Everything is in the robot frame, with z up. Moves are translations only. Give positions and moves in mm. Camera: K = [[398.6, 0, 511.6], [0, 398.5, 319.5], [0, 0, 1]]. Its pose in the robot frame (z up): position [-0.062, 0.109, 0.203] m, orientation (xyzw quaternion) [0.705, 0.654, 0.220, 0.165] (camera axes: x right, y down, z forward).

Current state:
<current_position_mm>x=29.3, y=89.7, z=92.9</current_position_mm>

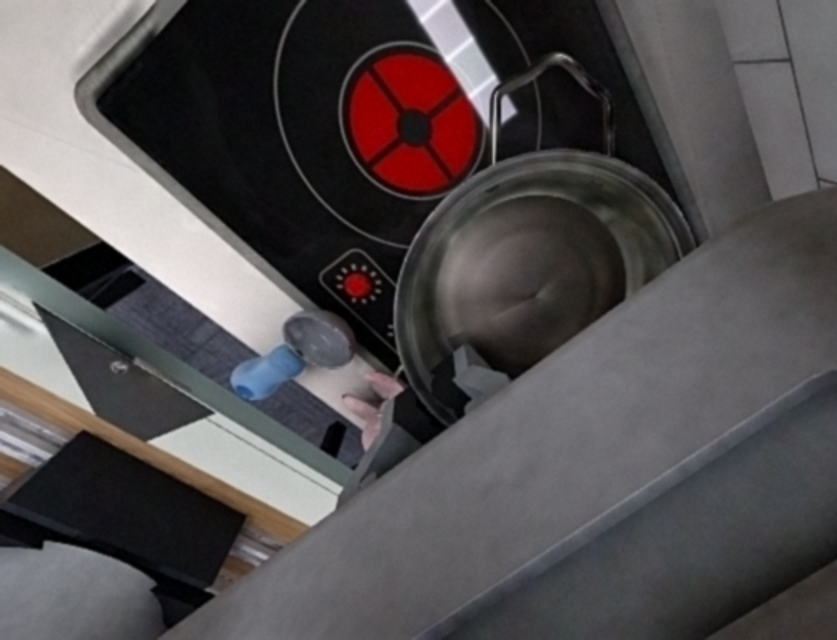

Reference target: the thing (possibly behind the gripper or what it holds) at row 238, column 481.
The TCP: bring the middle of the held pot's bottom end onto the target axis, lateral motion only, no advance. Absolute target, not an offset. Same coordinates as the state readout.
x=24.0, y=71.3, z=92.9
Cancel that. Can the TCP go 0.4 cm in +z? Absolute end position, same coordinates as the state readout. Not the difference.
x=29.3, y=89.7, z=96.9
